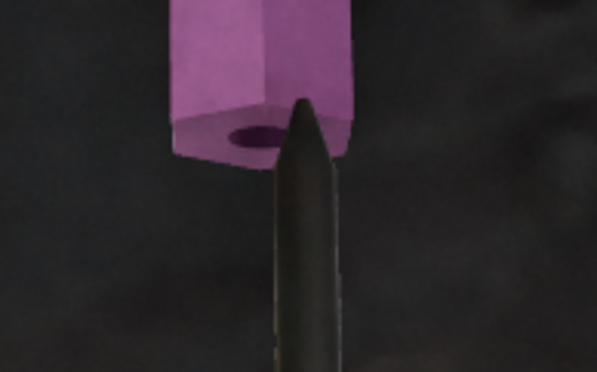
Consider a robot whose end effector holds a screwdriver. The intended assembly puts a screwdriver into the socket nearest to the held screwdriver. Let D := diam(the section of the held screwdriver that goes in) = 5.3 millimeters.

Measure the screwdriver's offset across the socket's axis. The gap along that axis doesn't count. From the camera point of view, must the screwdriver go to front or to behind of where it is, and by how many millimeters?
To behind, 9.9 mm

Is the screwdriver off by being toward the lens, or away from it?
Toward the lens, 9.9 mm.

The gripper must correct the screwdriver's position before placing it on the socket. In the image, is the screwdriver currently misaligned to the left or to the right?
To the right

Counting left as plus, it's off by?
-3.7 mm

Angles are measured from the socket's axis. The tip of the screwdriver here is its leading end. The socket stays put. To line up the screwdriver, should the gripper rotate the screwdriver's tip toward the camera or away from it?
Rotate the tip 11° toward the camera.
